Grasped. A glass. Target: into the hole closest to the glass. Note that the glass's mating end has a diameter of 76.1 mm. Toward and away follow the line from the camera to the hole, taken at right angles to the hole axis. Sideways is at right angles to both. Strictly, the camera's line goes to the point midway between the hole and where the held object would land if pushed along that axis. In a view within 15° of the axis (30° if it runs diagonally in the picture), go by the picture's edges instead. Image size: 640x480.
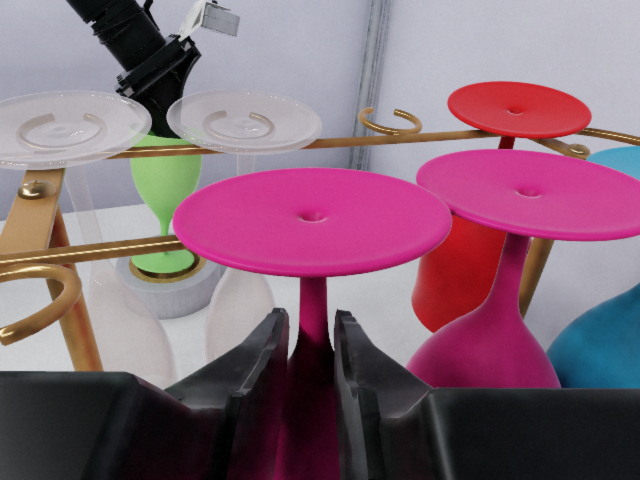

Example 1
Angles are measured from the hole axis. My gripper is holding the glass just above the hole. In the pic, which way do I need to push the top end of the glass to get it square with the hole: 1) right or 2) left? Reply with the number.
2
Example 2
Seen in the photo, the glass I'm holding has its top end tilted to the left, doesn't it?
No
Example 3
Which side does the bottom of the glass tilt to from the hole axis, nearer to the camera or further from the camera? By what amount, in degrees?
8 deg nearer
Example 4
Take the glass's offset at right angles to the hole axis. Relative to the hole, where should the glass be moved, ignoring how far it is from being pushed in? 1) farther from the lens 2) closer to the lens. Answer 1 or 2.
1
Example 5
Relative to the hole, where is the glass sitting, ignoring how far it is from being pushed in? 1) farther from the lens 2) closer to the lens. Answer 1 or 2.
2
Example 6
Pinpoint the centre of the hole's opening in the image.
(168, 259)
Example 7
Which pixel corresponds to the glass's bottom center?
(163, 259)
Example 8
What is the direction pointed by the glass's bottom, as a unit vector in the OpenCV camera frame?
[-0.17, 0.90, 0.39]
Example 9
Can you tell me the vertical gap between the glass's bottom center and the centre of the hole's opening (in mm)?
9.1
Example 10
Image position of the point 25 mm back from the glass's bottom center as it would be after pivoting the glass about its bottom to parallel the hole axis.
(161, 243)
